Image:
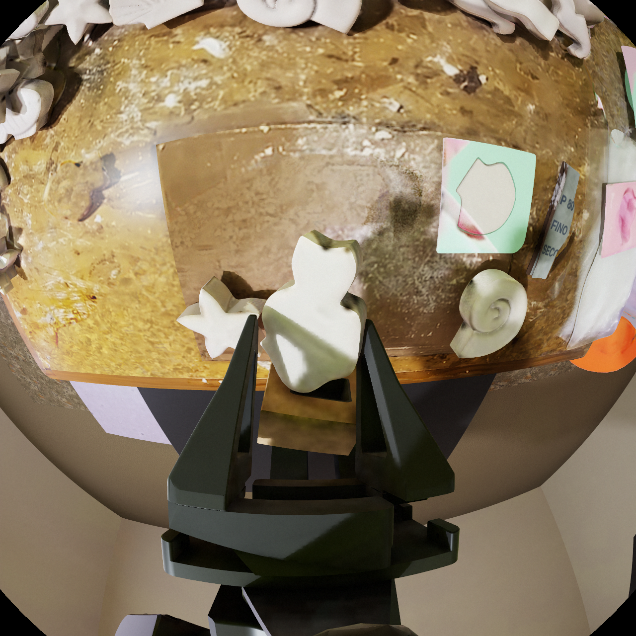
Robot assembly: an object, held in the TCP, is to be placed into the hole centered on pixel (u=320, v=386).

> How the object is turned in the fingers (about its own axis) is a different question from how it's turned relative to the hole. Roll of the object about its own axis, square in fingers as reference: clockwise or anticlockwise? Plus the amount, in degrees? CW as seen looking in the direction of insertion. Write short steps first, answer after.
Across its leading end, its midline runs from [289, 378] to [305, 386]
Square in the fingers, that would run from [288, 381] to [306, 383]
So it's rolled about 26° clockwise
=> Clockwise, 26 degrees
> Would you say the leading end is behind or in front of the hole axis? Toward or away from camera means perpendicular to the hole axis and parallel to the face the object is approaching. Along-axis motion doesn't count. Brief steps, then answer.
Leading end at [297, 382], hole at [320, 386]
Gap along the axis ≈ 4.0 mm
Pushed straight in, it lands at [296, 387]
Its miss has a component of 7.8 px toward the viewer
Scale that way ≈ 1.27 px/mm
Offset = 7.8 / 1.27 = 6.1 mm
=> In front
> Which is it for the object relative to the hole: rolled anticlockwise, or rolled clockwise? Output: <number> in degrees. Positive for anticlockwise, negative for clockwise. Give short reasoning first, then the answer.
Across its leading end, its midline runs from [289, 378] to [305, 386]
Matched to the hole, that would run from [288, 380] to [306, 383]
So it's rolled about 21° clockwise
=> -21
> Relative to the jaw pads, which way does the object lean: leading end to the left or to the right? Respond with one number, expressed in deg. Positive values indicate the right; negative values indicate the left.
-7
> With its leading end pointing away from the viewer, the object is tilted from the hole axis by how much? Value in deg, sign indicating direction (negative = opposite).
1
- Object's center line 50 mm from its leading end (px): [317, 306]
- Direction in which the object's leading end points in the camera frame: [-0.22, 0.81, 0.55]
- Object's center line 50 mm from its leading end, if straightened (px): [316, 304]
